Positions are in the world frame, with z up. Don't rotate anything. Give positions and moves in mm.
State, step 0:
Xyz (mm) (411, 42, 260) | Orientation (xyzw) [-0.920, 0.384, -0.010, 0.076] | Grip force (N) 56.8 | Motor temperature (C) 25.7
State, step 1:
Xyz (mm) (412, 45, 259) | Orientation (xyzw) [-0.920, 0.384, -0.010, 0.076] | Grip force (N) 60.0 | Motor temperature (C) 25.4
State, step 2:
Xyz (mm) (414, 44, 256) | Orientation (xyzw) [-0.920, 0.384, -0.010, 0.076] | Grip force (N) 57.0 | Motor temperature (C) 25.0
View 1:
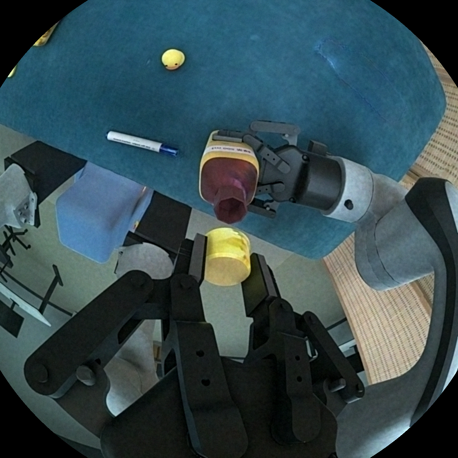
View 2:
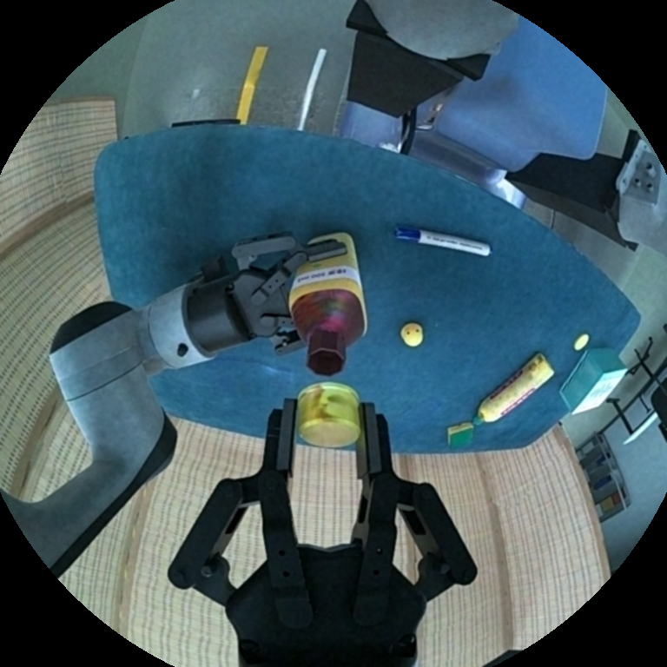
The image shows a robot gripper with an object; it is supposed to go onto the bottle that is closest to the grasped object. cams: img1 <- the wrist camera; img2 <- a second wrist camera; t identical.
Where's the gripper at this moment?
(414, 44, 256)
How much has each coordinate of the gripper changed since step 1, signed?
(2, -1, -3)
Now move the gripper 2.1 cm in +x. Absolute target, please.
(435, 44, 256)
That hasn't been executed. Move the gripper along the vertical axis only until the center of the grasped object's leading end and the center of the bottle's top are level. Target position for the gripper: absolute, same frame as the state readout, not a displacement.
(414, 44, 221)
